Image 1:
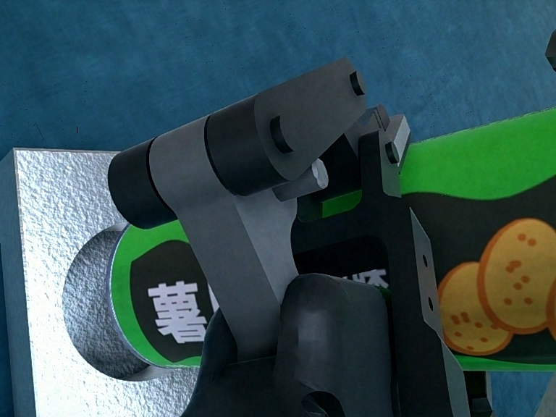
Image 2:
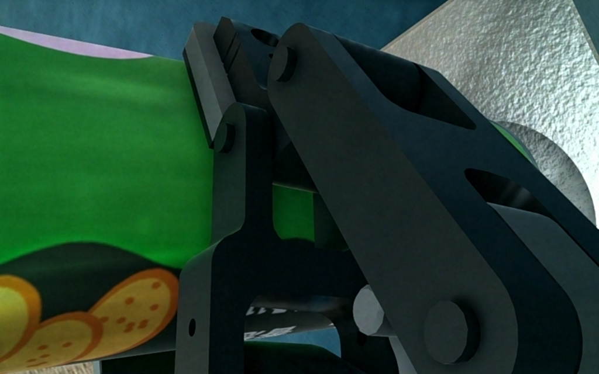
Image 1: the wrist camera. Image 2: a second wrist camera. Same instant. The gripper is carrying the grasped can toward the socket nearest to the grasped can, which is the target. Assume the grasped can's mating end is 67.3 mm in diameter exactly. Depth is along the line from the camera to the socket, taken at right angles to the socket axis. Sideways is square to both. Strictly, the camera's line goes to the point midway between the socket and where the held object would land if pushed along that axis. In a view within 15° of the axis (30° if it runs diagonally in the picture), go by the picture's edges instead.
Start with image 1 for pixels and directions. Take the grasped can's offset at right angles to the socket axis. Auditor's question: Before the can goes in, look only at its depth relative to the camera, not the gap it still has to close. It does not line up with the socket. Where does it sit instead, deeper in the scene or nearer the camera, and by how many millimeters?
Deeper in the scene, 7 mm
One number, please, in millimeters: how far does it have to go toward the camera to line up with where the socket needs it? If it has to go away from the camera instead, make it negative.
+7 mm
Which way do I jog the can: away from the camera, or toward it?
toward
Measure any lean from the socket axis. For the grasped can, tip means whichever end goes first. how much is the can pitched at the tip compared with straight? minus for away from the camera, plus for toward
+13°
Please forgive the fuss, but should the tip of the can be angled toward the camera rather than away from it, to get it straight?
No
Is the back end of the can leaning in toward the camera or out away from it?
away
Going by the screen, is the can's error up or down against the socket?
The error is up on the screen.
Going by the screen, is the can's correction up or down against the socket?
The correction is down on the screen.
